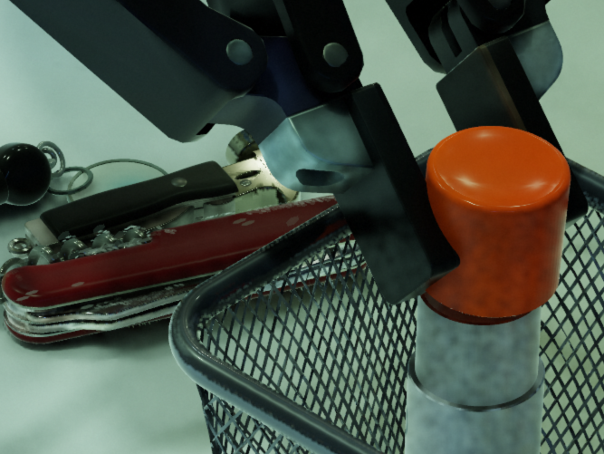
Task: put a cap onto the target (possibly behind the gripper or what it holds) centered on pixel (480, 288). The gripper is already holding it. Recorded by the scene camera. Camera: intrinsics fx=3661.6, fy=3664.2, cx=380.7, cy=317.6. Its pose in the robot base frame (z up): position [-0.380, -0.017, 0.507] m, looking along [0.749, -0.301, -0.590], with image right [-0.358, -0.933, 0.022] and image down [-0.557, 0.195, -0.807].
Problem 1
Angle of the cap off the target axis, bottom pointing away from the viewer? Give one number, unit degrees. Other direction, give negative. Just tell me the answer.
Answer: 3

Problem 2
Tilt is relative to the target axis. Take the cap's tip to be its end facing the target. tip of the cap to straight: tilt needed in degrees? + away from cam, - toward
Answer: -3°

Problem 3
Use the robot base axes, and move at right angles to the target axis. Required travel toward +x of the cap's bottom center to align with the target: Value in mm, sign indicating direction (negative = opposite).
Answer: 1.6

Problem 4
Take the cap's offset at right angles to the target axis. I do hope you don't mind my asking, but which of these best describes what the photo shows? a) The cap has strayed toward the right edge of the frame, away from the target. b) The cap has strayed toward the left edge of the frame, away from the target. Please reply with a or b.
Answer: a

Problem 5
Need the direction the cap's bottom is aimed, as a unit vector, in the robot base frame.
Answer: [0.06, 0.03, -1.00]

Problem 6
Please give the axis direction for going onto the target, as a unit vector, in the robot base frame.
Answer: [0.00, 0.00, -1.00]

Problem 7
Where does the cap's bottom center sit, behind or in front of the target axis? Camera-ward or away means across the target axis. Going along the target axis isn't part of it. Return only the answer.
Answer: In front

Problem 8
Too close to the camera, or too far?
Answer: Too close.

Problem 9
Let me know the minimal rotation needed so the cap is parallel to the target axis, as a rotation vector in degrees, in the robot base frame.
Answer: [-2, 4, 0]

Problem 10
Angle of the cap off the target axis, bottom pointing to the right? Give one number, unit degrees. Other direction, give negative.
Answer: -3

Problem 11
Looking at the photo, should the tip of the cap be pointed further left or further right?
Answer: It should be pointed further right.
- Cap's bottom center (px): (487, 273)
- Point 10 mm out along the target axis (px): (482, 244)
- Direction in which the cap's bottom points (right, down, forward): [-0.07, 0.78, 0.63]
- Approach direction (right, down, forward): [-0.02, 0.81, 0.59]
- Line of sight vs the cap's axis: 52°

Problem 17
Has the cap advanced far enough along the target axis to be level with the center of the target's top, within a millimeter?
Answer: No
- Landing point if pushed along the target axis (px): (486, 291)
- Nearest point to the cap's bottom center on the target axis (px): (481, 269)
